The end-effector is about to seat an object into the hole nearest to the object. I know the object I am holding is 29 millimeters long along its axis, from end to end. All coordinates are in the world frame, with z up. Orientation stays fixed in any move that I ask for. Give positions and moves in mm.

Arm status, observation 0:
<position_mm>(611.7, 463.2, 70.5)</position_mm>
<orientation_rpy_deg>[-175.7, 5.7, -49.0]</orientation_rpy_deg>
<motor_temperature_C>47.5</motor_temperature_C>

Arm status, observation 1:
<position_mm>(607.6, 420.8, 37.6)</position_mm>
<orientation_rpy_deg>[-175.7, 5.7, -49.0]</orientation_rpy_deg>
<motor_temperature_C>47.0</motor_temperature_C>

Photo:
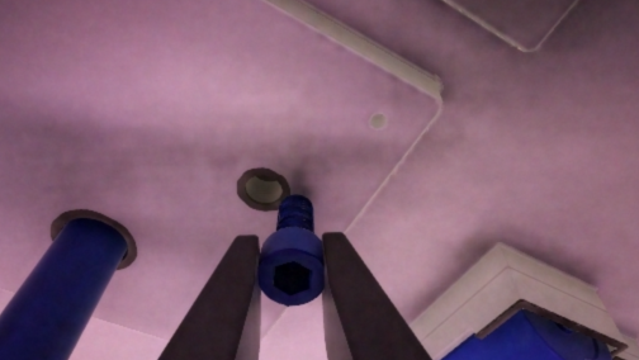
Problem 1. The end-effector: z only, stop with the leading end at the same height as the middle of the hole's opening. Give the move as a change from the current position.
(0.0, 0.0, -1.8)
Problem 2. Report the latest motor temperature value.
47.0 C
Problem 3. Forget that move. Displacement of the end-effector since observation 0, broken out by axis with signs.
(-4.1, -42.4, -32.9)
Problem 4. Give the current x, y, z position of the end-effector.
(607.6, 420.8, 37.6)
